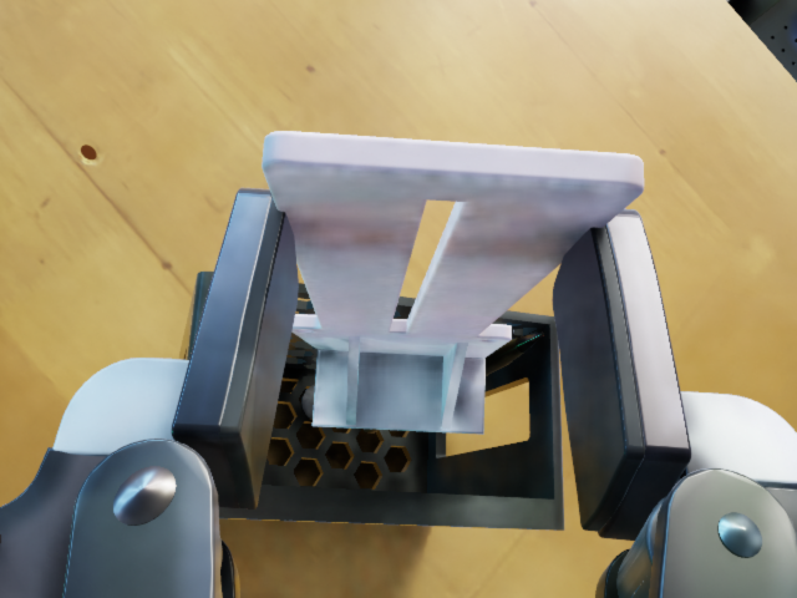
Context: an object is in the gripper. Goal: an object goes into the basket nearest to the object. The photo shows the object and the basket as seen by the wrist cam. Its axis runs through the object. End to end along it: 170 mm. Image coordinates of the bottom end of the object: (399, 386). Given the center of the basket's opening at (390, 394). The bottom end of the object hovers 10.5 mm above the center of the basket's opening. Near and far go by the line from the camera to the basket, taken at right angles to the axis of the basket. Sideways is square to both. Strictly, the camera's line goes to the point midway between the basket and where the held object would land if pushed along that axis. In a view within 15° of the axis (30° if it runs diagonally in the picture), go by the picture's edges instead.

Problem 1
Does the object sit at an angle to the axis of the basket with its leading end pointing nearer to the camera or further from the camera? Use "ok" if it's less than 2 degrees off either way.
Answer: Further

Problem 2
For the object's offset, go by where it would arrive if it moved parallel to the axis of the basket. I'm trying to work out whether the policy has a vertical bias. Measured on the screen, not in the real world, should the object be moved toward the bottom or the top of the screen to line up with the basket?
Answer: Bottom

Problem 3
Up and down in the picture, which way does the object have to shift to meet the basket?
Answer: Down
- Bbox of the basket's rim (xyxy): [191, 280, 555, 499]
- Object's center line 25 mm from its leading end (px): (404, 379)
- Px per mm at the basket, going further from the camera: 2.8
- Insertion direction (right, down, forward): [-0.31, 0.27, 0.91]
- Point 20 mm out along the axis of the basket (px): (409, 384)
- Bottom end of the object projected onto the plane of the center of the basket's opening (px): (390, 391)
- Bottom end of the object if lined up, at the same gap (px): (400, 389)
